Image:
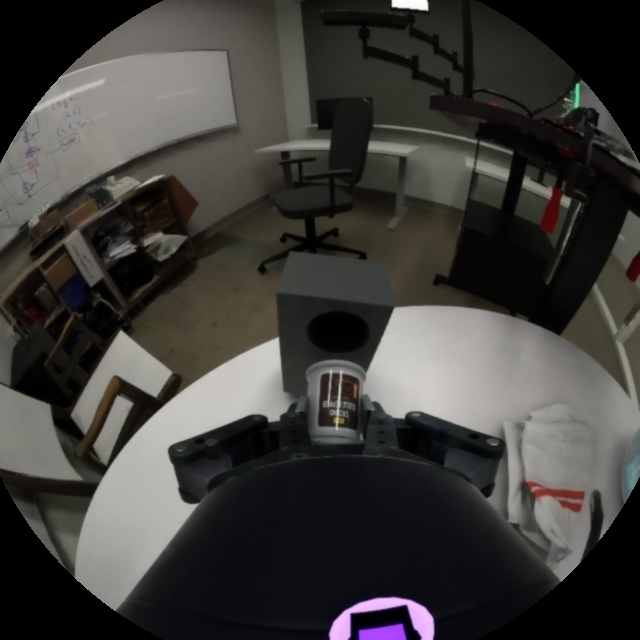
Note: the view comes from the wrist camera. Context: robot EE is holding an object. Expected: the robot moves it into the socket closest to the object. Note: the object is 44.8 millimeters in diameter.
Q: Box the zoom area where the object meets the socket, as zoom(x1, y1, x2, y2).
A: zoom(260, 300, 460, 500)
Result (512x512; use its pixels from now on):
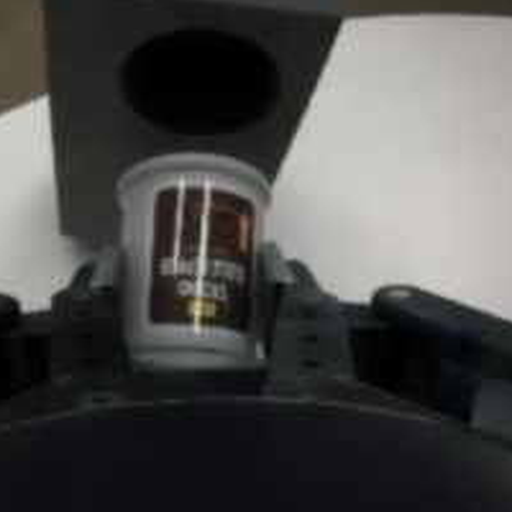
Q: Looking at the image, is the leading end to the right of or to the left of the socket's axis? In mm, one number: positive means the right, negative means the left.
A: 0.0
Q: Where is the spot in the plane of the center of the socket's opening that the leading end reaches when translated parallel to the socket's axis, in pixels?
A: (197, 138)
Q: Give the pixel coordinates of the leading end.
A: (195, 191)
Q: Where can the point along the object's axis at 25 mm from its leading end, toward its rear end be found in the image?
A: (190, 271)
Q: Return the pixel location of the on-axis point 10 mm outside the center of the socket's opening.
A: (198, 115)
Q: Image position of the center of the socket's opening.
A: (199, 87)
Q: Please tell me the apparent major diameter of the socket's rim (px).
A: 162
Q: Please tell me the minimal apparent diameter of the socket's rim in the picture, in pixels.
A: 106
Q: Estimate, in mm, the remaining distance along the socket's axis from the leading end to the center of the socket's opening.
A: 18.8 mm
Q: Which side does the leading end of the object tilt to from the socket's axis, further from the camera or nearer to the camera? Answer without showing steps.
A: Nearer
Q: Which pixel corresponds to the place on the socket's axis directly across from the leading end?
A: (197, 142)
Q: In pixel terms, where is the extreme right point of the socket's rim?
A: (281, 90)
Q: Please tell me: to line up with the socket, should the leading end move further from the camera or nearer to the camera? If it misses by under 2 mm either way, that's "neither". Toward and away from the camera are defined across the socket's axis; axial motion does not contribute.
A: Nearer
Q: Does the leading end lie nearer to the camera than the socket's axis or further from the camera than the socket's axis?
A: Further
